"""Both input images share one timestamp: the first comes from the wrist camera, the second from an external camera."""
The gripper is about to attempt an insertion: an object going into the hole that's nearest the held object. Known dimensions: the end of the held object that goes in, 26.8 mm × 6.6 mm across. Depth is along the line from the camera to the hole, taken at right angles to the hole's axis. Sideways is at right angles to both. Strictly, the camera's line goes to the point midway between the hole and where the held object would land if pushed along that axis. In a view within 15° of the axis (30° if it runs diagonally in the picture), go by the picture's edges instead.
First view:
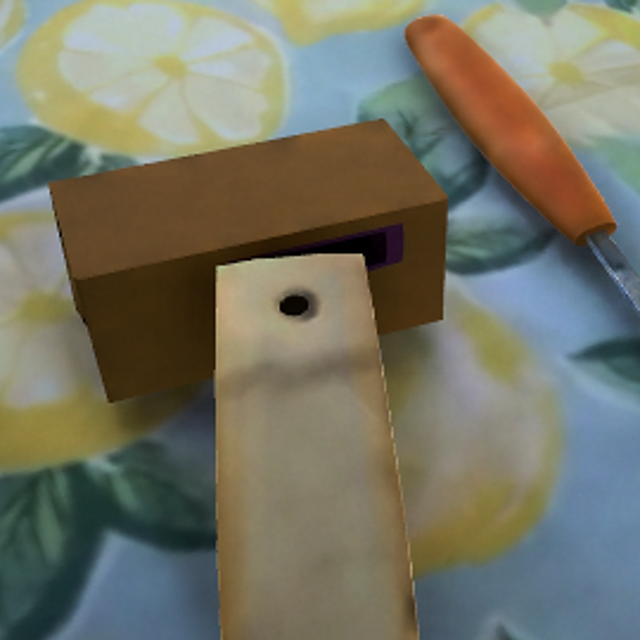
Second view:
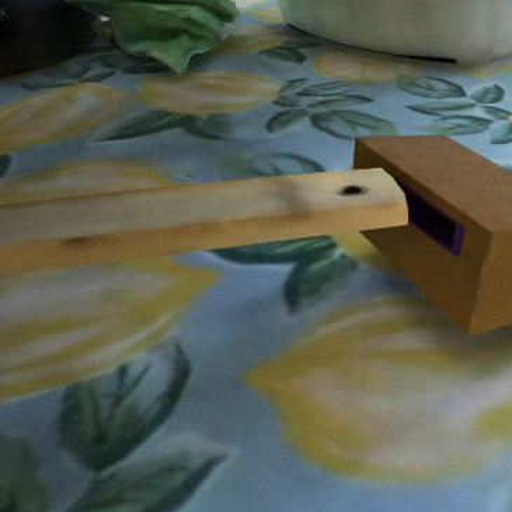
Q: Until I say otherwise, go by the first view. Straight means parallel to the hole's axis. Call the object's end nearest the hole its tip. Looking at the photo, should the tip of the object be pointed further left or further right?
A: It should be pointed further left.
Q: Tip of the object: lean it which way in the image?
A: Left
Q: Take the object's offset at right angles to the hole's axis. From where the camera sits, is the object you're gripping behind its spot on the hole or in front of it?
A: In front
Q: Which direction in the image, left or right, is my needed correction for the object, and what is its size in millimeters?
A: Right, 5.0 mm
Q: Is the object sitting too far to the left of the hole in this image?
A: Yes
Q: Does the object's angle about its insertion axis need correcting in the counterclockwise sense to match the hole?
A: No.
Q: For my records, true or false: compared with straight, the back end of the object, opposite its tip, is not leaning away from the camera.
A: False
